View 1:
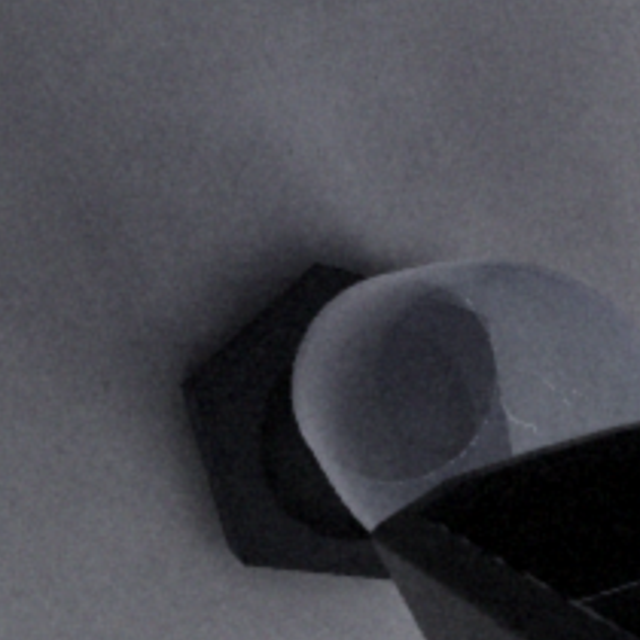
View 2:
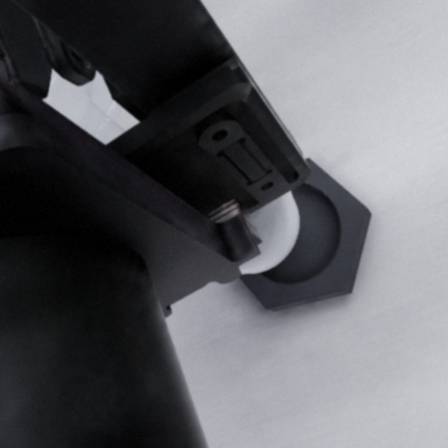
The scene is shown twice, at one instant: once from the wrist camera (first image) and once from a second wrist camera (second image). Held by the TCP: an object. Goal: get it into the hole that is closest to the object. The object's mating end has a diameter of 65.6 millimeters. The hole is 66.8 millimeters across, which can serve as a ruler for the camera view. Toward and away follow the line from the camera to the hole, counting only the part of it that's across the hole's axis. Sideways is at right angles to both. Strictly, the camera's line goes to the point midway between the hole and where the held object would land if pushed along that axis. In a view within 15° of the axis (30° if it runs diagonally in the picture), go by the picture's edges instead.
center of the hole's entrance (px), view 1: (374, 433)
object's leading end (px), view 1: (402, 381)
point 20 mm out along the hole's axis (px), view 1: (402, 448)
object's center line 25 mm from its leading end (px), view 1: (442, 398)
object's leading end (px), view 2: (251, 224)
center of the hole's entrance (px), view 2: (287, 230)
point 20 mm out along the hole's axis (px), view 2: (278, 223)
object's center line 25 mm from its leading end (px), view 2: (236, 214)
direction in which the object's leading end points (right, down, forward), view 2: [0.46, 0.33, 0.82]
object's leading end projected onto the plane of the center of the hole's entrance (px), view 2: (260, 230)
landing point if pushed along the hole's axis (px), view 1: (379, 372)
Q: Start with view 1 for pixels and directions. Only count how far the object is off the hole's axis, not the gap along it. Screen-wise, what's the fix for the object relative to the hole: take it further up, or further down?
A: Take it further down on the screen.
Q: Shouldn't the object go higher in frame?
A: No
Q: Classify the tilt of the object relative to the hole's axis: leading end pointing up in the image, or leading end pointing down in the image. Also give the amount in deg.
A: 0°
